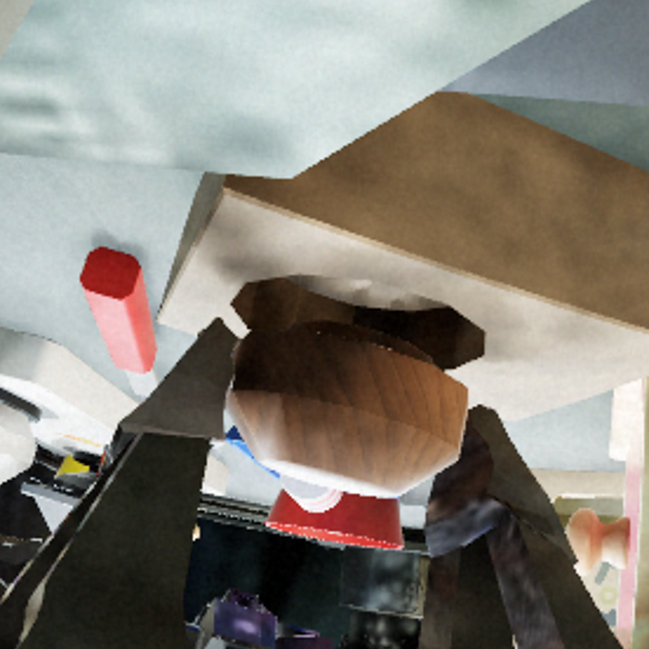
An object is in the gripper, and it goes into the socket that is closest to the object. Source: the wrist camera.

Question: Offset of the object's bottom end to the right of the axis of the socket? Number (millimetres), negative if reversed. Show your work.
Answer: Leading end at (359, 350), socket at (358, 331)
Gap along the axis ≈ 3.8 mm
Pushed straight in, it lands at (362, 331)
Its miss has a component of 4.5 px to the right
Scale that way ≈ 5.32 px/mm
Offset = 4.5 / 5.32 = 0.8 mm
=> +0.8
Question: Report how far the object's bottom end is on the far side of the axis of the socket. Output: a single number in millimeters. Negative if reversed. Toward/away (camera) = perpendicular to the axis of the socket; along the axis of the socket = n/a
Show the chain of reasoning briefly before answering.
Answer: Leading end at (359, 350), socket at (358, 331)
Gap along the axis ≈ 3.8 mm
Pushed straight in, it lands at (362, 331)
Its miss has a component of 0.7 px nearer to the camera
Scale that way ≈ 1.78 px/mm
Offset = 0.7 / 1.78 = 0.4 mm
=> -0.4
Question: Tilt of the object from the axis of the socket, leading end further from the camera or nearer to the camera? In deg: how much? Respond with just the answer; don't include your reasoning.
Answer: nearer, 1°
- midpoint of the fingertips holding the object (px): (345, 379)
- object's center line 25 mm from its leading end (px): (327, 479)
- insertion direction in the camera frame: [0.13, -0.82, 0.56]
